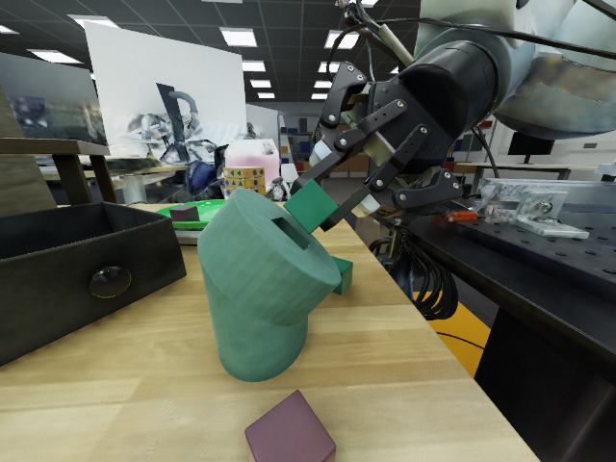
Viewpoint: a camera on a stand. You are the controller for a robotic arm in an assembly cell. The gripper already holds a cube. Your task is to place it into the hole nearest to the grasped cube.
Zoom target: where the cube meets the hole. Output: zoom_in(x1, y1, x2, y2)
zoom_in(250, 170, 350, 270)
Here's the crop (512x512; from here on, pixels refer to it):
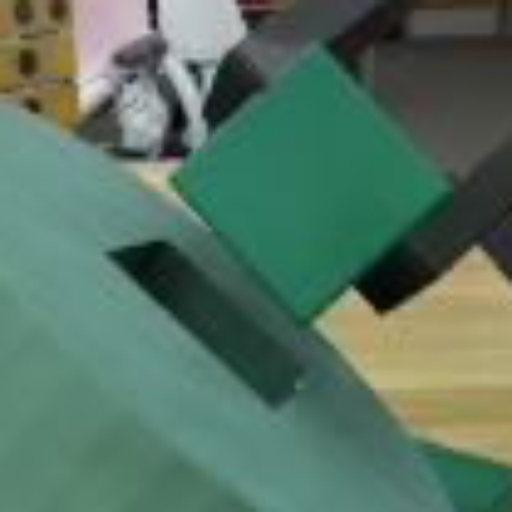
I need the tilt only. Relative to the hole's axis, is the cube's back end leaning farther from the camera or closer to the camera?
farther
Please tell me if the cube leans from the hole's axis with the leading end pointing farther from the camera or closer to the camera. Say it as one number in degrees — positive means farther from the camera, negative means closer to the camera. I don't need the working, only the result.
-11
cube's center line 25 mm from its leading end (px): (377, 135)
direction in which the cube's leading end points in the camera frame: [-0.74, 0.67, -0.01]
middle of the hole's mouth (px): (216, 318)
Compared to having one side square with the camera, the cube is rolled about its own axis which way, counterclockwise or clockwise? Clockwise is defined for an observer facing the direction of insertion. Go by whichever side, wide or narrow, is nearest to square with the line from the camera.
clockwise
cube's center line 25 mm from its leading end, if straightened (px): (365, 119)
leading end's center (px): (238, 261)
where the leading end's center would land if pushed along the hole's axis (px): (202, 301)
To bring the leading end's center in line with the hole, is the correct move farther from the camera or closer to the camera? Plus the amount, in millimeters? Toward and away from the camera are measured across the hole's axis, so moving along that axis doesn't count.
Unclear from this view: probably between 11 mm closer and 1 mm farther. A closer look or another angle would help.
